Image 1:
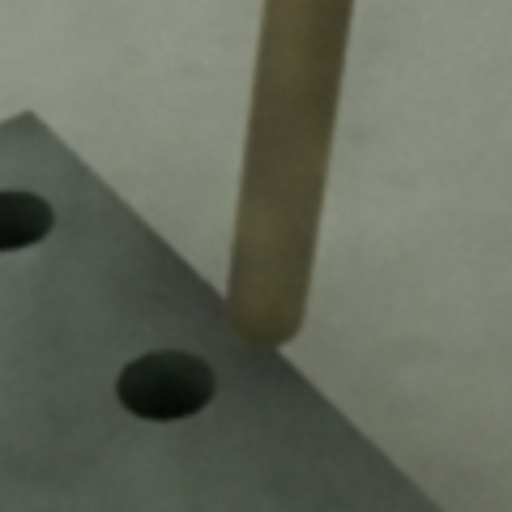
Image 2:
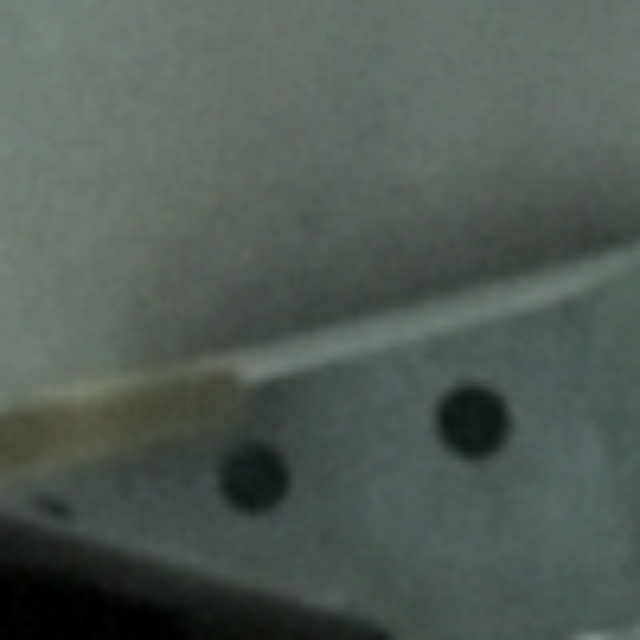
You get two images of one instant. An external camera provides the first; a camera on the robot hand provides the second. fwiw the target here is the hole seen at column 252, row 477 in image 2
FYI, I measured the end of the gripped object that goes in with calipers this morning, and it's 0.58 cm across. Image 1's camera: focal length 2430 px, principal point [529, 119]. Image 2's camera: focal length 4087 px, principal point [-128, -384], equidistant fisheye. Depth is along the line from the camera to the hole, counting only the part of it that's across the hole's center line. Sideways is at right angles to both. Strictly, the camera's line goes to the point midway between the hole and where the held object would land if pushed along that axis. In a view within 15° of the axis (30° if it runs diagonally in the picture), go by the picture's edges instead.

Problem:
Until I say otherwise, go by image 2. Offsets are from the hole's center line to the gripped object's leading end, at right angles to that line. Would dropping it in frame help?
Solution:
Yes
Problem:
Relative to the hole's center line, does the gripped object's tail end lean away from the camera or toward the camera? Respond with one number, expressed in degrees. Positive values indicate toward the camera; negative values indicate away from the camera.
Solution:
5
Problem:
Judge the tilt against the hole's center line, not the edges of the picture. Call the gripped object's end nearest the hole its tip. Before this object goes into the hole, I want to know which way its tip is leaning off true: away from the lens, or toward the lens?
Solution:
Away from the lens
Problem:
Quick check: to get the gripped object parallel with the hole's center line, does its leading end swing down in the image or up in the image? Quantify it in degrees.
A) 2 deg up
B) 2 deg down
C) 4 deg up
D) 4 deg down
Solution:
C
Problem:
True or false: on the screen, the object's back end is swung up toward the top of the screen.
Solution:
True
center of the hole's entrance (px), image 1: [166, 385]
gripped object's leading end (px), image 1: [263, 328]
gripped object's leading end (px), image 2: [222, 391]
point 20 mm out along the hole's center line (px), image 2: [168, 522]
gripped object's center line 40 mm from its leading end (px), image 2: [58, 427]
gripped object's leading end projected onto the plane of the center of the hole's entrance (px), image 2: [225, 390]
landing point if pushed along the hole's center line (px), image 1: [263, 335]
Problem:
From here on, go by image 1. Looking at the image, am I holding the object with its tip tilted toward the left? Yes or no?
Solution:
Yes
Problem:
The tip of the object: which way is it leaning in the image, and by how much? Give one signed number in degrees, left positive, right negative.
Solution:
6°
